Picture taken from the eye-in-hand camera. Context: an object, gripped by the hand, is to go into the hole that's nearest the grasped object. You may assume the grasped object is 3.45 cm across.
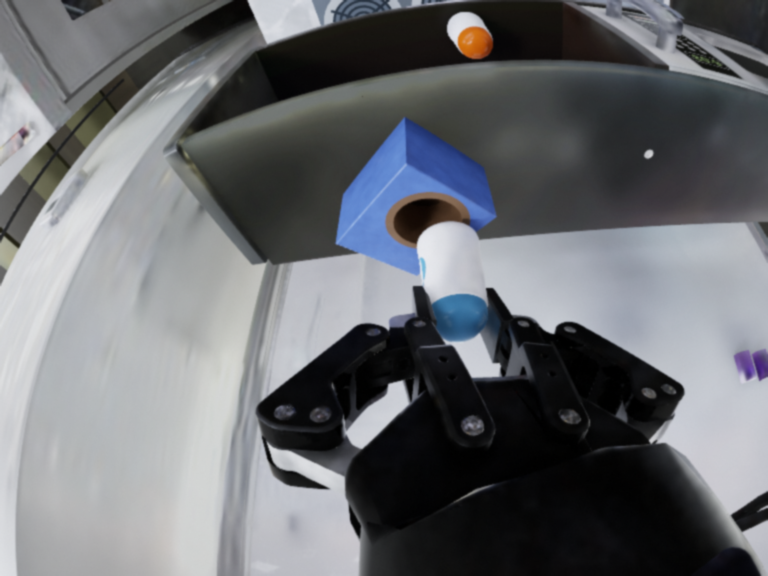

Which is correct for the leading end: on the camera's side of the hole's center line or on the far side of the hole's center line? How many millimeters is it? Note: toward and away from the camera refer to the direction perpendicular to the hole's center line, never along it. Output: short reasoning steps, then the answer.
Leading end at (447, 241), hole at (427, 223)
Gap along the axis ≈ 3.6 mm
Pushed straight in, it lands at (447, 236)
Its miss has a component of 14.9 px away from the camera
Scale that way ≈ 1.2 px/mm
Offset = 14.9 / 1.2 = 12.4 mm
Answer: 12.4 mm to the far side
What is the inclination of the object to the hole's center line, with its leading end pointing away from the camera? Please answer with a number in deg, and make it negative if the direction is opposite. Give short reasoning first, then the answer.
If it were straight, the object would be seen about 51° from end-on
It's seen about 46° from end-on
Its tail end leans 51 - 46 = 5° towards the camera, so its leading end points away from the camera
Answer: 5
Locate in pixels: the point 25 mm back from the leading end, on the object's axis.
(452, 277)
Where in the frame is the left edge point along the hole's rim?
(393, 226)
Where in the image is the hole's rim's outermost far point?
(430, 244)
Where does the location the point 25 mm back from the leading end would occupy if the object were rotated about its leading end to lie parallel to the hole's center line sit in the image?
(451, 280)
